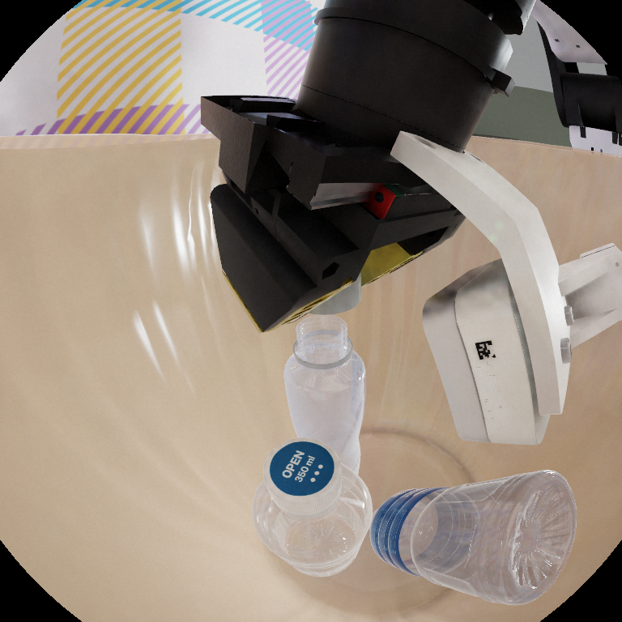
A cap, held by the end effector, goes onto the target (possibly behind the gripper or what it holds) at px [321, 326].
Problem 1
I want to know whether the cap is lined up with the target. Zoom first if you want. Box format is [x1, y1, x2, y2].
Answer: [270, 280, 380, 390]
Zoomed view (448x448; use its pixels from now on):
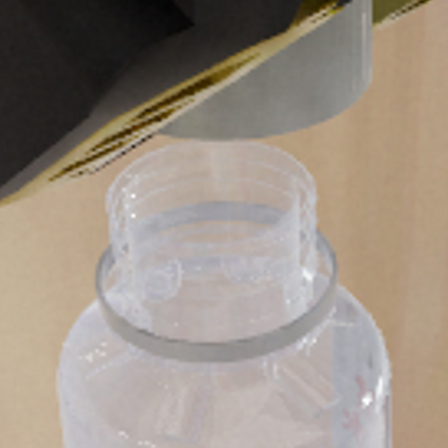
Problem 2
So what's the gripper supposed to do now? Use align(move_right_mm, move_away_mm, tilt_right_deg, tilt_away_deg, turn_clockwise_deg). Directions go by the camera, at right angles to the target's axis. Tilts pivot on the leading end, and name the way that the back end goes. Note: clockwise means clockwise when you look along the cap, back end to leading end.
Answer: align(-3.6, 4.0, -1, 0, 0)
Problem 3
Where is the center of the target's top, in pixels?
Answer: x=210, y=188
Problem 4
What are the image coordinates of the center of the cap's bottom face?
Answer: x=230, y=72
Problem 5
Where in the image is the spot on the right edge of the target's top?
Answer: x=316, y=181
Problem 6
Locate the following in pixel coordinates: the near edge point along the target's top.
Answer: x=212, y=249
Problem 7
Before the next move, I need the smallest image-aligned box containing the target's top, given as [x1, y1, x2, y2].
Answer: [105, 136, 315, 249]
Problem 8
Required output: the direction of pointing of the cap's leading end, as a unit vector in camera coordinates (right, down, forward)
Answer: [0.07, 0.88, 0.48]
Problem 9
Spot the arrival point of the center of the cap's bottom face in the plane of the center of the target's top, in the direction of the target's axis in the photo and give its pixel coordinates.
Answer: x=238, y=202
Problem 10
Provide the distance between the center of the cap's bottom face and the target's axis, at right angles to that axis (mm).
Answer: 5.3 mm
